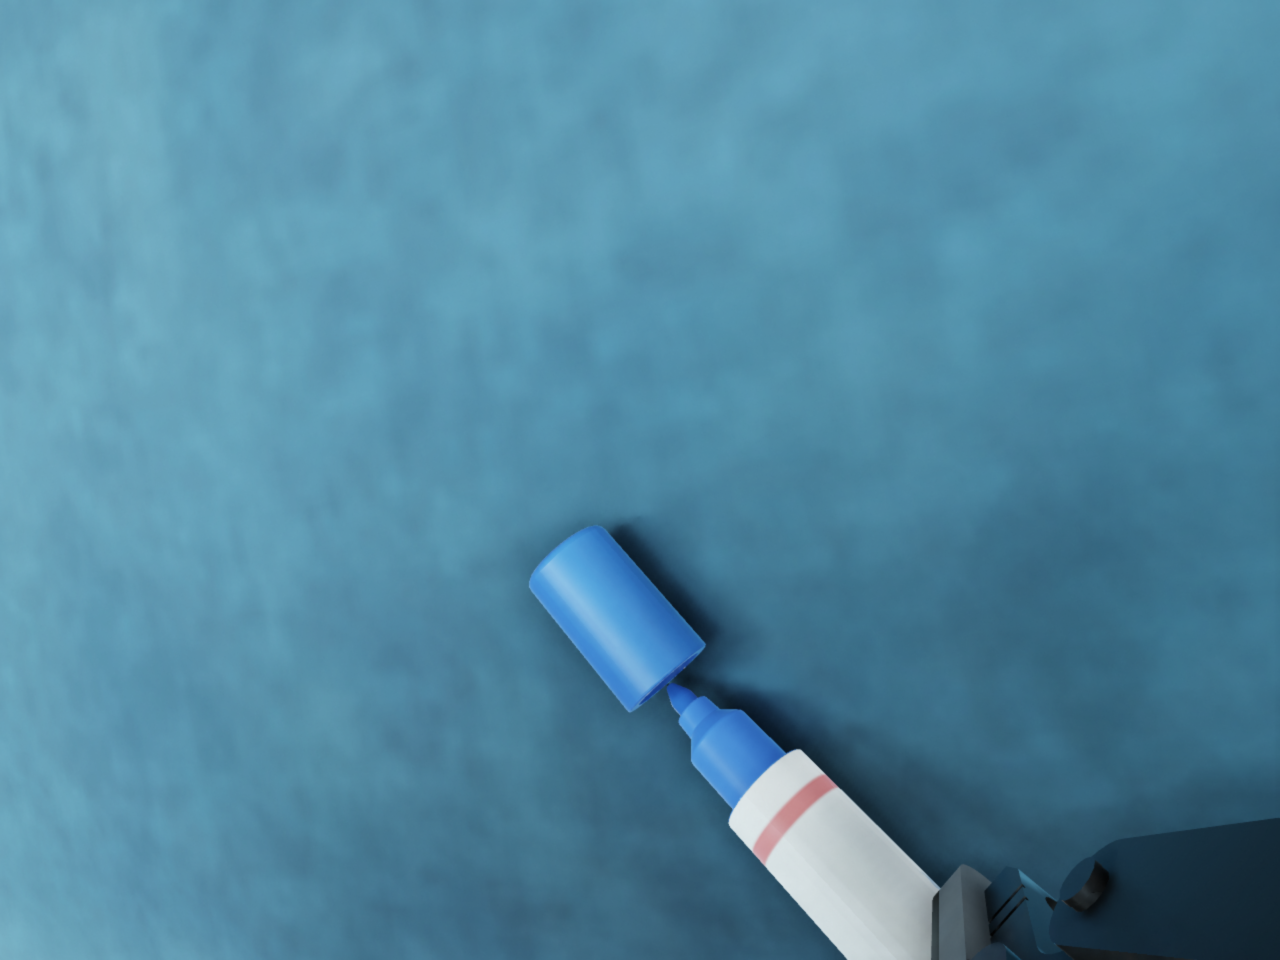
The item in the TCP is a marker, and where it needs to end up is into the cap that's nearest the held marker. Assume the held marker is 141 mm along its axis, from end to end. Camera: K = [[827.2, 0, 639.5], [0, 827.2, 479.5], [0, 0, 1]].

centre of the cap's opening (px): (668, 679)
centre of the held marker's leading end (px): (669, 685)
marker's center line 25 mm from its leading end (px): (762, 784)

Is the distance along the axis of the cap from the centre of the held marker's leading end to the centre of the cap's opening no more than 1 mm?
yes
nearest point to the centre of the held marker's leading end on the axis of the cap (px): (671, 682)
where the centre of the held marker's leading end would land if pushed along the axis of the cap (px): (666, 682)

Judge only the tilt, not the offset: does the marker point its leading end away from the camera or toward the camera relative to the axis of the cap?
away

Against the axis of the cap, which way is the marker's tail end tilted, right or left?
right

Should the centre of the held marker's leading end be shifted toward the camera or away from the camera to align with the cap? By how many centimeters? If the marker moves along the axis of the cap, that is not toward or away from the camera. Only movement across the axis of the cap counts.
Can't tell exactly from this view: probably between 1.40 cm toward and 0.10 cm toward. I'd look again from closer, or from another side.
